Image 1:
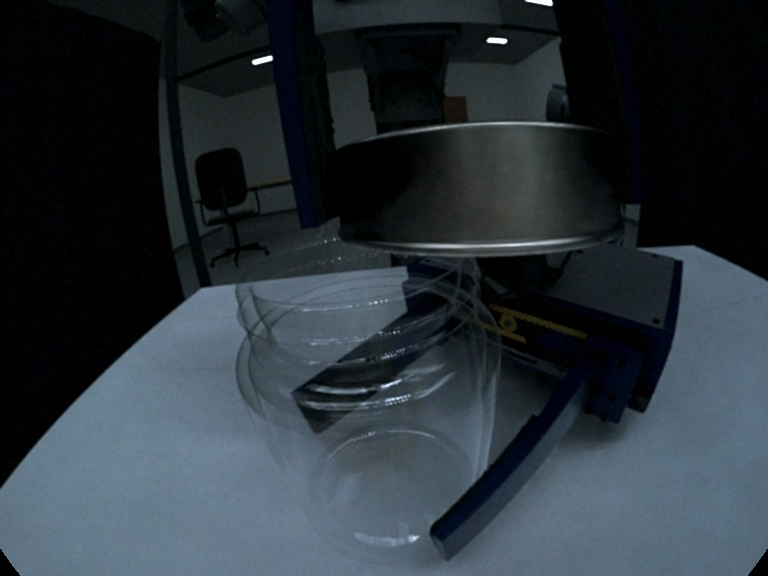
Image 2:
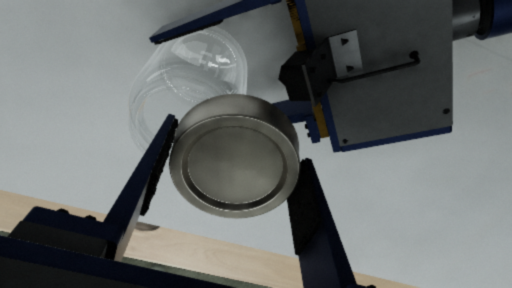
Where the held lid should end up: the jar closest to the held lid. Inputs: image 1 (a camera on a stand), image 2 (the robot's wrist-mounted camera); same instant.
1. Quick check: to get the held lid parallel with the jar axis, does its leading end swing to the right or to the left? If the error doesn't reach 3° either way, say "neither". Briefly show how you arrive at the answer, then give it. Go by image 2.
Leading end at (236, 150)
20 mm back along its center line: (235, 171)
If it were straight, that would be at (235, 172)
The difference has a component of 0.5 px to the left
At about 1.85 px/mm, that's 0.5 / 1.85 = 0.3 mm
Its back end leans asin(0.3 / 20) = 1° that way, so its leading end points to the right
So: neither
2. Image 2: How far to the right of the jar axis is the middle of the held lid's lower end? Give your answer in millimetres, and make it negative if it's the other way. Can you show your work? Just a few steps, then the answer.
Leading end at (236, 150), jar at (180, 132)
Gap along the axis ≈ 6.1 mm
Pushed straight on, it lands at (236, 145)
Its miss has a component of 57.3 px to the right
Scale that way ≈ 1.69 px/mm
Offset = 57.3 / 1.69 = 33.9 mm
So: 33.9
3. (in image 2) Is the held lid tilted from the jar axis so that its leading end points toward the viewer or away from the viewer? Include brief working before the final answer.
Leading end at (236, 150)
20 mm back along its center line: (235, 171)
If it were straight, that would be at (235, 172)
The difference has a component of 0.8 px toward the viewer
At about 1.45 px/mm, that's 0.8 / 1.45 = 0.6 mm
Its back end leans asin(0.6 / 20) = 2° that way, so its leading end points away from the viewer
So: away
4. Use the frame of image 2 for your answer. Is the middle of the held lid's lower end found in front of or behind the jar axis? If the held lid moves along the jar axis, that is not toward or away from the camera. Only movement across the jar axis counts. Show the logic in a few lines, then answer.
Image 2: leading end at (236, 150), jar at (180, 132)
Image 1: leading end at (480, 218), jar at (353, 255)
Let g be the gap along the axis, d the offset away from image 2's camera, and s the offset to the right in image 2
s ≈ 33.9 mm
In image 2 it looks 0.4 mm out along the axis: 0.56 g + 0.82 d - 0.12 s = 0.4
In image 1 it looks 5.4 mm out along the axis: 0.96 g - 0.27 d = 5.4
Solving: g = 6.0 mm, d = 1.3 mm
So: behind
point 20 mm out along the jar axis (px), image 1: (342, 176)
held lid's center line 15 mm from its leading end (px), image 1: (476, 161)
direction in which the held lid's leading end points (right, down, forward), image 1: [0.12, 0.93, 0.35]
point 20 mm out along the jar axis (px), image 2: (174, 152)
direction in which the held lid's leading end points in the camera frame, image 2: [-0.01, -0.54, 0.84]
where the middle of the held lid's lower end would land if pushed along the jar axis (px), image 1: (481, 241)
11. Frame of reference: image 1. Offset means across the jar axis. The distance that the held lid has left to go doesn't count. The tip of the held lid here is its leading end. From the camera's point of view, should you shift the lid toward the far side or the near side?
The near side
